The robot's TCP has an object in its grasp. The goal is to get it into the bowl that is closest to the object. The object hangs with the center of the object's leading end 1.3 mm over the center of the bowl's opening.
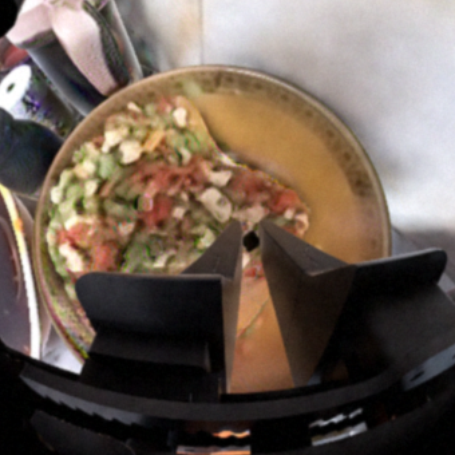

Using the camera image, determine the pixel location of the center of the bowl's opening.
(207, 240)

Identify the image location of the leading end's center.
(249, 239)

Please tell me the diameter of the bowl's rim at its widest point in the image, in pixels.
345

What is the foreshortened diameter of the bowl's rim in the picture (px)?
341

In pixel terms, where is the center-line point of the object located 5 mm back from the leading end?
(250, 241)

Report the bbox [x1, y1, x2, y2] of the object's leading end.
[237, 228, 260, 251]

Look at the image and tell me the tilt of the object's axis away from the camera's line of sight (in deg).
12

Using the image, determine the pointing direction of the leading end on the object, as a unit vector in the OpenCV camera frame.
[-0.02, 0.05, 1.00]

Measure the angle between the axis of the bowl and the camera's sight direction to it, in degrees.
2

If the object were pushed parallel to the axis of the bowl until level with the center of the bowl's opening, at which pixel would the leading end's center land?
(248, 239)

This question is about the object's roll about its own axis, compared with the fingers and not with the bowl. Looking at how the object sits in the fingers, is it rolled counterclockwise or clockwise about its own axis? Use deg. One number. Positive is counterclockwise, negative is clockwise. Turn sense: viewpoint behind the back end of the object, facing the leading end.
34
